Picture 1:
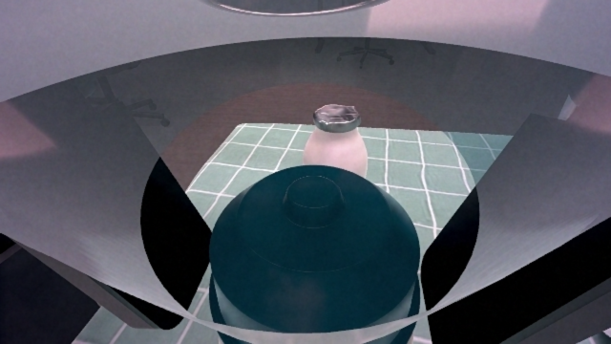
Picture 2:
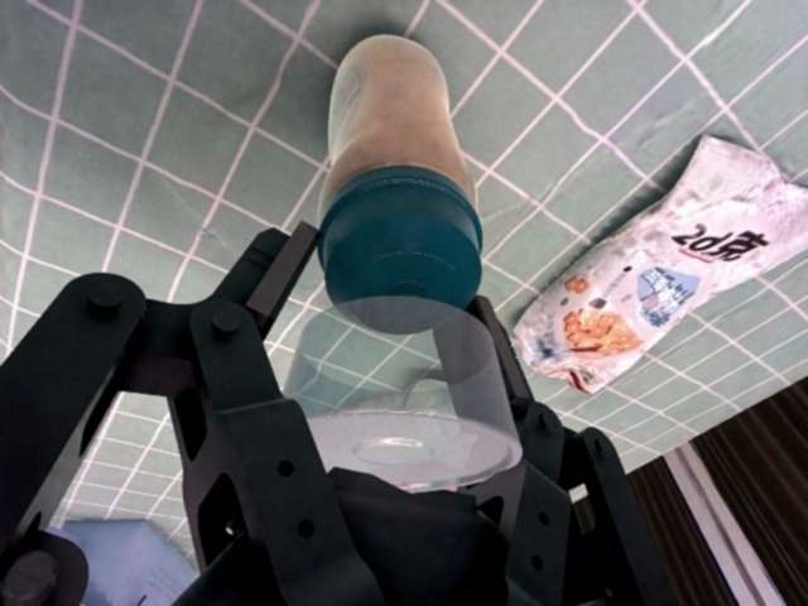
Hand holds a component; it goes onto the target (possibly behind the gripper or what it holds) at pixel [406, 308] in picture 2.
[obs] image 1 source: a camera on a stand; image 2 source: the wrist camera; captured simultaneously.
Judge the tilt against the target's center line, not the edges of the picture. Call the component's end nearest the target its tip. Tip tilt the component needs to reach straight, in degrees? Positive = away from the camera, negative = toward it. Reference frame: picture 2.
+11°
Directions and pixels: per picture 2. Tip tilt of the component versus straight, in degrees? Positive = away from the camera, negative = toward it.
-11°
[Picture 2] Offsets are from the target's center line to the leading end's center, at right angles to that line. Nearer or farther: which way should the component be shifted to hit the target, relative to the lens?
Nearer
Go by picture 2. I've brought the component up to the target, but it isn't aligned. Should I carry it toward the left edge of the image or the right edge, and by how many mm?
The right edge, 3.5 mm
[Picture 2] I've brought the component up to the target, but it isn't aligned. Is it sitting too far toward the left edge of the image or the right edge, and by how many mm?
The left edge, 3.5 mm
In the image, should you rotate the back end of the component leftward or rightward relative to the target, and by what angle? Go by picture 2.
Rightward, 6°
